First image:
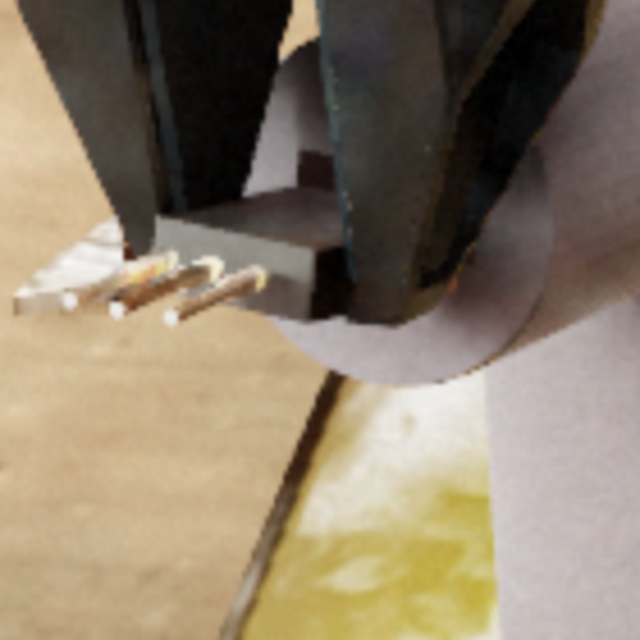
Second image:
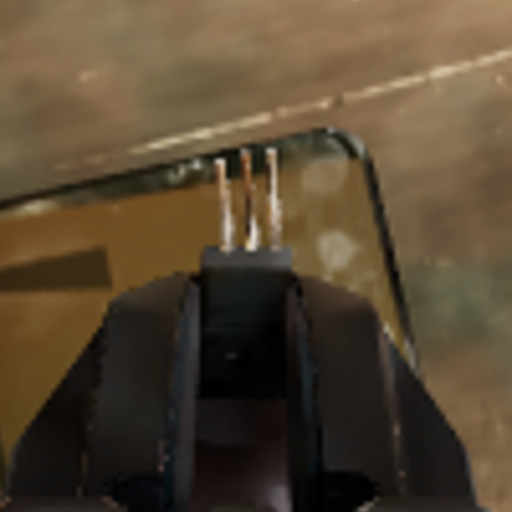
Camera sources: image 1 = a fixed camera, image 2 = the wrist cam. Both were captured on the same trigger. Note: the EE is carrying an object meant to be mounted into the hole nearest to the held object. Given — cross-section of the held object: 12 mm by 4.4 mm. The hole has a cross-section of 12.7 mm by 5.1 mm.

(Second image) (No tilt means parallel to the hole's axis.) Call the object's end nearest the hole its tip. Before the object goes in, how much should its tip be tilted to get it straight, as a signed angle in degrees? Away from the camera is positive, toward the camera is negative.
-3°

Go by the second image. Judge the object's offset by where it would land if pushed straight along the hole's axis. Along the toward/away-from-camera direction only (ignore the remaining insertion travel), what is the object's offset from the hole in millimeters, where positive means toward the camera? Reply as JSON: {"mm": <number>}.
{"mm": -2}

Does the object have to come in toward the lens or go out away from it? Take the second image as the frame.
in

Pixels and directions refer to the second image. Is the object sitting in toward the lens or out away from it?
out
